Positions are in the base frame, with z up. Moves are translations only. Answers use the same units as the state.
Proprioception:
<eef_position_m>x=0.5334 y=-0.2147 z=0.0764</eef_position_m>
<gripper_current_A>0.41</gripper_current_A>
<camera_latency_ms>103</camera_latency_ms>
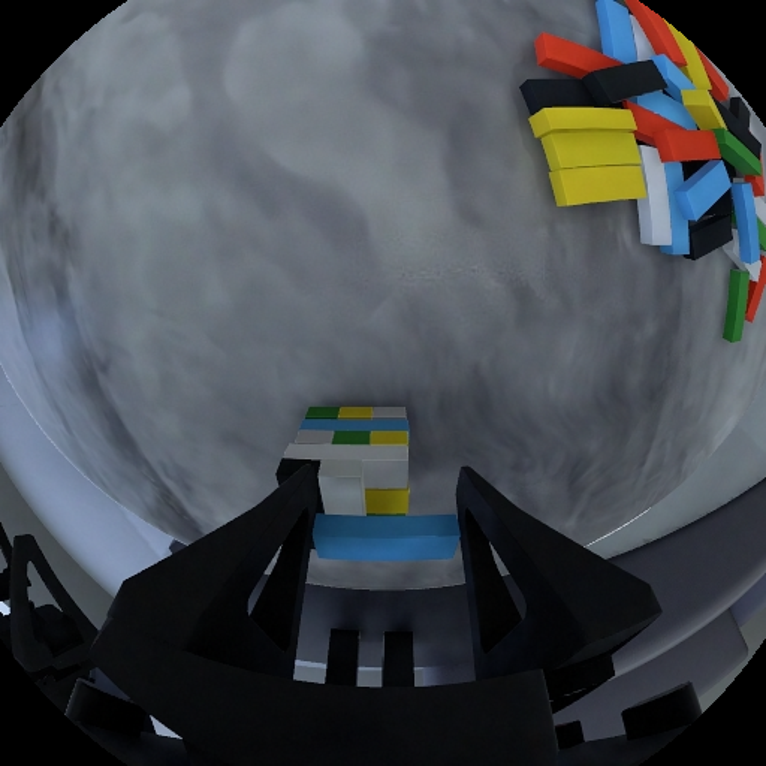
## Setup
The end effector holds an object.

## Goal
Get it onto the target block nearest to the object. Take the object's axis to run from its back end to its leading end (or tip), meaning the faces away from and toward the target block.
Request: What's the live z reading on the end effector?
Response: 0.0764 m

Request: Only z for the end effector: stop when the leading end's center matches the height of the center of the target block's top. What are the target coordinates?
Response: x=0.5334 y=-0.2147 z=0.0559

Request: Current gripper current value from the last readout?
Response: 0.41 A

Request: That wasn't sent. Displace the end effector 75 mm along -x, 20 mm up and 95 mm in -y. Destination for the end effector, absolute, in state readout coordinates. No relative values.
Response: x=0.4584 y=-0.3097 z=0.0964
